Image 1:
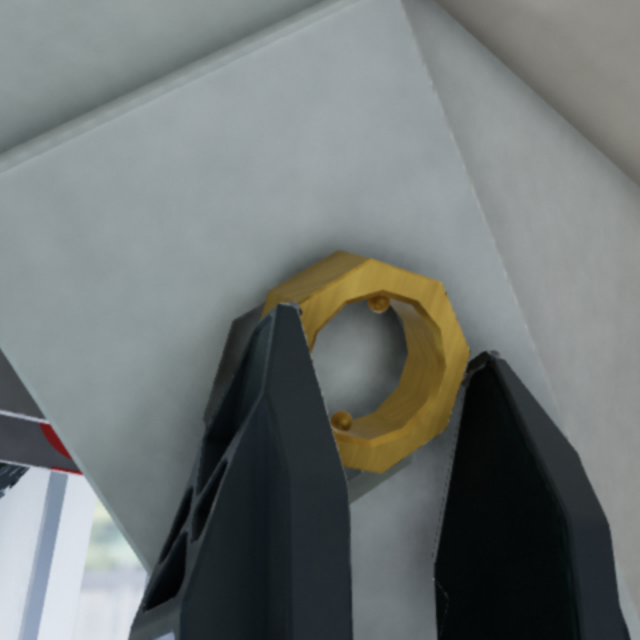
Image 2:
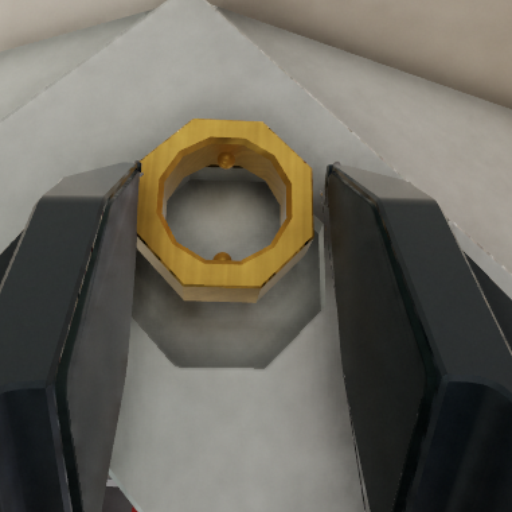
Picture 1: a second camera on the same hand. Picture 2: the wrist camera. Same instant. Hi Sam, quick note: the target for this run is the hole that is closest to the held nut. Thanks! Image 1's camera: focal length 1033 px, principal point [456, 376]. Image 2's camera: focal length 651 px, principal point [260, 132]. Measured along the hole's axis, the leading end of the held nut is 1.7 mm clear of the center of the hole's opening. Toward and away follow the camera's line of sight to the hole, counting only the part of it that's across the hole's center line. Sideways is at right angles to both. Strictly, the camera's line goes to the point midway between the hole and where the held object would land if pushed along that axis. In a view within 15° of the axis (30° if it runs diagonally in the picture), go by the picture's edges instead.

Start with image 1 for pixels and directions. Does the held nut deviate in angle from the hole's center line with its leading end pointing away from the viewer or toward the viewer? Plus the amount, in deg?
toward, 1.8°

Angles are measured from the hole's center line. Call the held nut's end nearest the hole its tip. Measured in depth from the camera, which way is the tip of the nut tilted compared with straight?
Toward the camera

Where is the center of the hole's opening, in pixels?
[327, 396]

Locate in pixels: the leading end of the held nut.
[344, 354]

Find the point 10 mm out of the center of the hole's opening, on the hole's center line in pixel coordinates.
[357, 414]

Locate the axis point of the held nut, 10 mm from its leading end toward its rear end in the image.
[377, 369]

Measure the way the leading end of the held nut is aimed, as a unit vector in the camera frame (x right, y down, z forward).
[-0.52, -0.22, 0.82]

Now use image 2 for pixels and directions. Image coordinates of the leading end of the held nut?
[223, 219]

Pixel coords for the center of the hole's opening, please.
[224, 260]

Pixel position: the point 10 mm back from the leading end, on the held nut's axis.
[225, 197]

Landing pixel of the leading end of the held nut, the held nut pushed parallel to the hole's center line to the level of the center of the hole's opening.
[223, 222]

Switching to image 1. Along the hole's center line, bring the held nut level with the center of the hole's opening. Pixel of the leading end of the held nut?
[339, 351]
